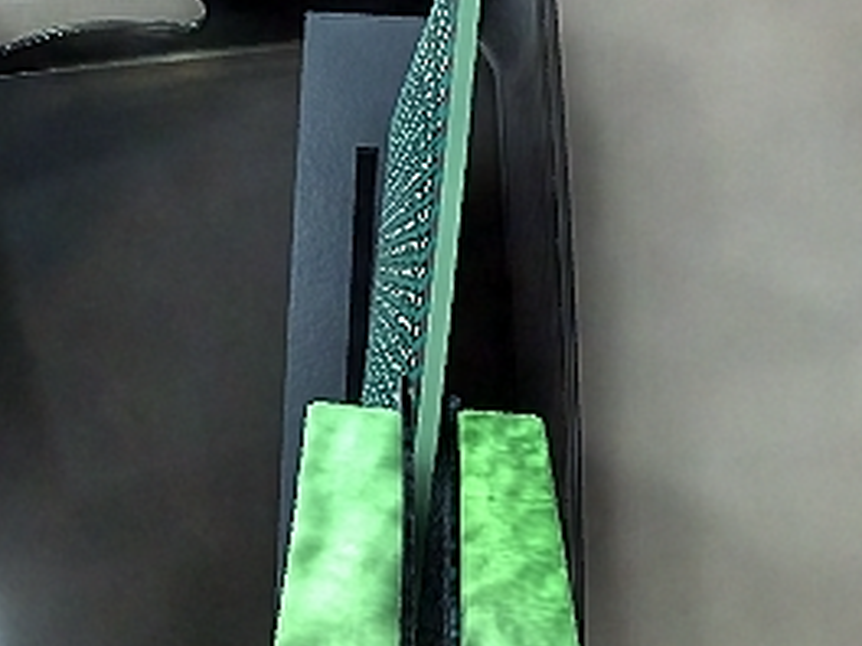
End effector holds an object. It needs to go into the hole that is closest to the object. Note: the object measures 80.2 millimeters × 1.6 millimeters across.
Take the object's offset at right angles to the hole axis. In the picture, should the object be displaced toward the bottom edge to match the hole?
Yes
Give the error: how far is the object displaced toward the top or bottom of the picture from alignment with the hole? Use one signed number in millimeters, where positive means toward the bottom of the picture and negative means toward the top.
-6.2 mm
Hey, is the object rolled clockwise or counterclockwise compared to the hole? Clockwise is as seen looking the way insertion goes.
clockwise
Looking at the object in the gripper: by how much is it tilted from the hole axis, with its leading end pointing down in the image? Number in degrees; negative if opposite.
-1
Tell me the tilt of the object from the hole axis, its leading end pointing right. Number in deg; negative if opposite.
1
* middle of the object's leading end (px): (373, 328)
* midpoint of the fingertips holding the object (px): (412, 501)
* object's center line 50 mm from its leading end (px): (385, 349)
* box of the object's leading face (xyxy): [347, 122, 399, 530]
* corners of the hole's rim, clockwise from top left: (357, 146), (379, 147), (360, 566), (337, 566)
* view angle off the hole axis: 5°
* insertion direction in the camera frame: [-0.05, 0.20, 0.98]
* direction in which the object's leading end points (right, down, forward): [-0.04, 0.19, 0.98]
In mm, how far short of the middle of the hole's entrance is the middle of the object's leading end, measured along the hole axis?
Unclear from nearly end-on: roughly 0 to 15 mm. A side view would help.
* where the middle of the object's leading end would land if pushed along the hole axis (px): (373, 328)
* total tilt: 1°
